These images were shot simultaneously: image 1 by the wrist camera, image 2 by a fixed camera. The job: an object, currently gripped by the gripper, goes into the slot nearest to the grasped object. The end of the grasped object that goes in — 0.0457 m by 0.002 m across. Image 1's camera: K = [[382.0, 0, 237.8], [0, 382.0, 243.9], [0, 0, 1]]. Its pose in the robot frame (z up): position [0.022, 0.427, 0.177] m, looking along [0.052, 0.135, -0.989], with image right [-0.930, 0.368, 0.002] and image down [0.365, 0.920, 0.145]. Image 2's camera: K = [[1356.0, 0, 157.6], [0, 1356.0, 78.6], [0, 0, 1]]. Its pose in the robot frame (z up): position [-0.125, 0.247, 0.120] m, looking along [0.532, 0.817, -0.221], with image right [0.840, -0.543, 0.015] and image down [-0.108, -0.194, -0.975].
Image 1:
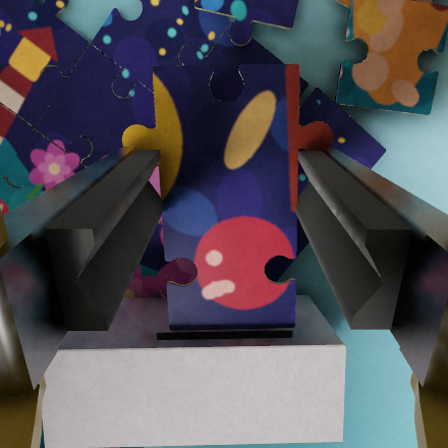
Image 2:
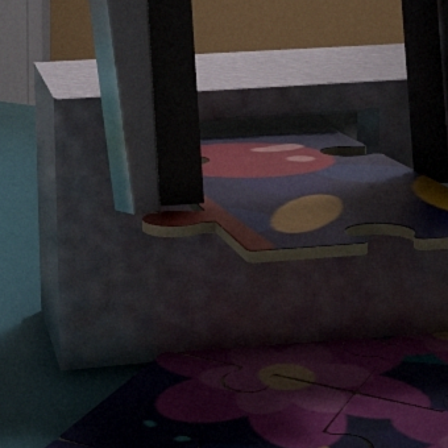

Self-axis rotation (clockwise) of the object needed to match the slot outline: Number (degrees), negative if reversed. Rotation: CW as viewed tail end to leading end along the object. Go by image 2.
-1

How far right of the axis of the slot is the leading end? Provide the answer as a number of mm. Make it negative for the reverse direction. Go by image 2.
-3

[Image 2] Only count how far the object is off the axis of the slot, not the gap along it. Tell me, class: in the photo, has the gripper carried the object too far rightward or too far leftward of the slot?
It has carried it too far leftward.

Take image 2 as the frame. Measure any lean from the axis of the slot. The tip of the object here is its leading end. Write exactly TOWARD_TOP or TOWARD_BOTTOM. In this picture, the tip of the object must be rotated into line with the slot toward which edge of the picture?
TOWARD_TOP

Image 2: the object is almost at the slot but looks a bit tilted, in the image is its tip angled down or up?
its tip is angled down.

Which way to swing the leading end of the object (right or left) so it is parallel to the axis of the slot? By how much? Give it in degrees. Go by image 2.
right, 1°
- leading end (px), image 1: (232, 328)
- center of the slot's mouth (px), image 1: (224, 335)
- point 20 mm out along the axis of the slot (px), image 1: (223, 281)
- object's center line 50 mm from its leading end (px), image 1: (229, 190)
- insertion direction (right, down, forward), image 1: [0.01, 0.99, 0.14]
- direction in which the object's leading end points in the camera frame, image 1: [0.02, 0.97, 0.23]
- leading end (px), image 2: (235, 140)
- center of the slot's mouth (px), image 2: (245, 135)
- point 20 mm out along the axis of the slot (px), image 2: (271, 161)
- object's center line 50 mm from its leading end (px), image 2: (310, 190)
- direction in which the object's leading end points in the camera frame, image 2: [-0.21, -0.14, 0.97]
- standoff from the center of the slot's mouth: 2 mm
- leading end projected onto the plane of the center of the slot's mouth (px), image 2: (232, 137)
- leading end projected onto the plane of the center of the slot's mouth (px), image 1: (232, 334)
